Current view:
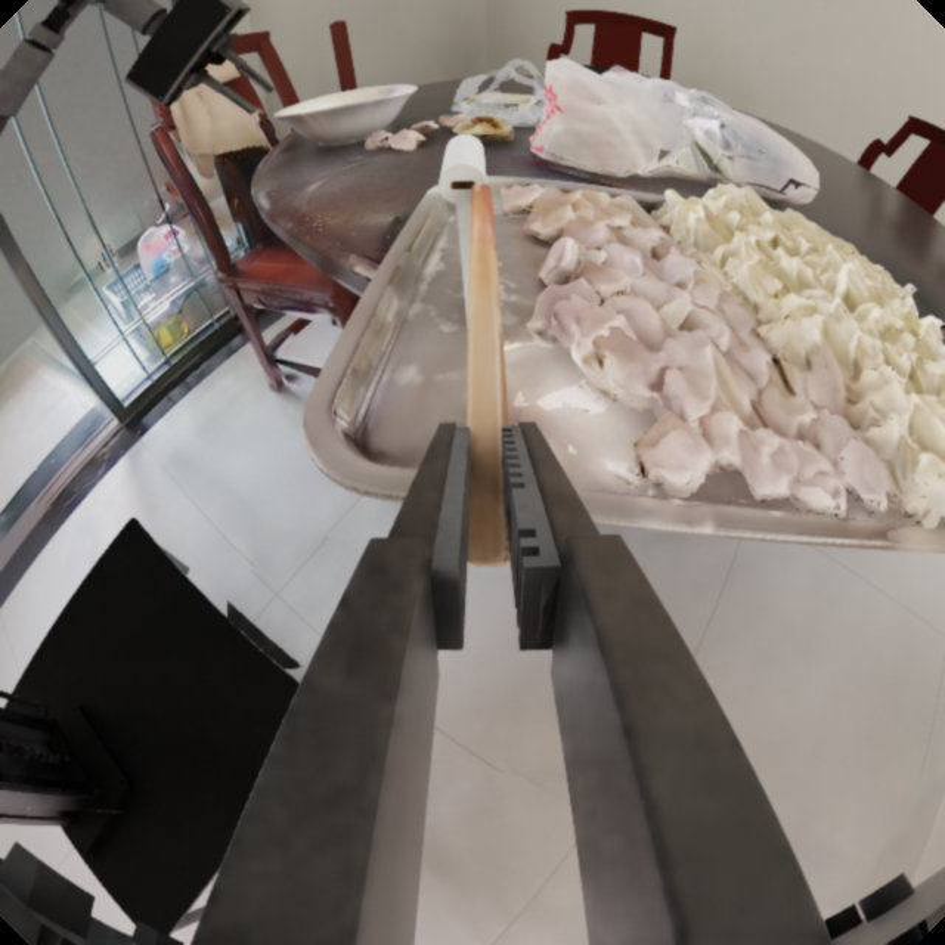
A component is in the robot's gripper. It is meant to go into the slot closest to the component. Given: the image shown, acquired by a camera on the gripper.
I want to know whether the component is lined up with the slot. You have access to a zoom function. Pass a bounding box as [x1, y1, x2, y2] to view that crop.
[410, 130, 560, 280]
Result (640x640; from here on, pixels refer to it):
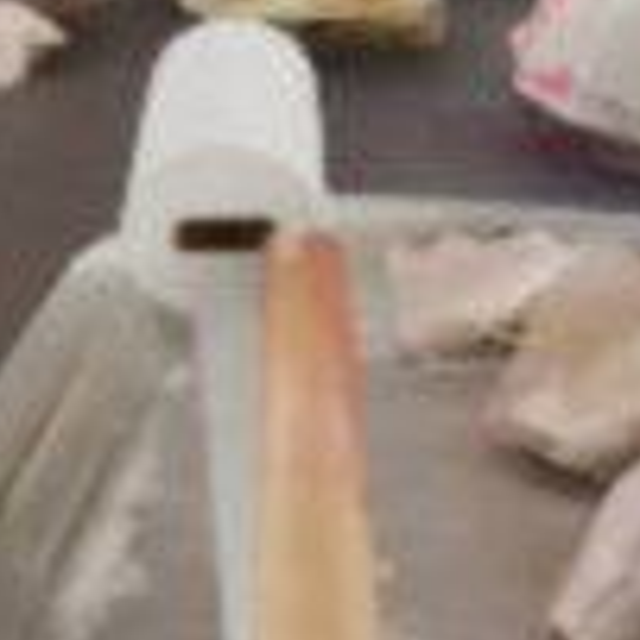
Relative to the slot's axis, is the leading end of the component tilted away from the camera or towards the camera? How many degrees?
12° towards
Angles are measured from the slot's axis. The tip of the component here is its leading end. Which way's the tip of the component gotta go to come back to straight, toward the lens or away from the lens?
Away
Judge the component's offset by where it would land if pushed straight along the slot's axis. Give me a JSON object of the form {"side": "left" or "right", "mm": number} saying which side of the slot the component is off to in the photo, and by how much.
{"side": "right", "mm": 6.3}
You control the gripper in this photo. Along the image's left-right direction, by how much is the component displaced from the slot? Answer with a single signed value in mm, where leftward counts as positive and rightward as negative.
-6.3 mm
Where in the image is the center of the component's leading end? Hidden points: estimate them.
[302, 239]
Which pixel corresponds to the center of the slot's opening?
[224, 234]
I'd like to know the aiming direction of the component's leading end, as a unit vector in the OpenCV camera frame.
[0.00, -0.93, 0.38]
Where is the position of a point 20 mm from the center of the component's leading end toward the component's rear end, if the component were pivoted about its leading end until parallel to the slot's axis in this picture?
[306, 327]
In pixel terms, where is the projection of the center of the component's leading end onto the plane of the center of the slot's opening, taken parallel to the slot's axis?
[301, 232]
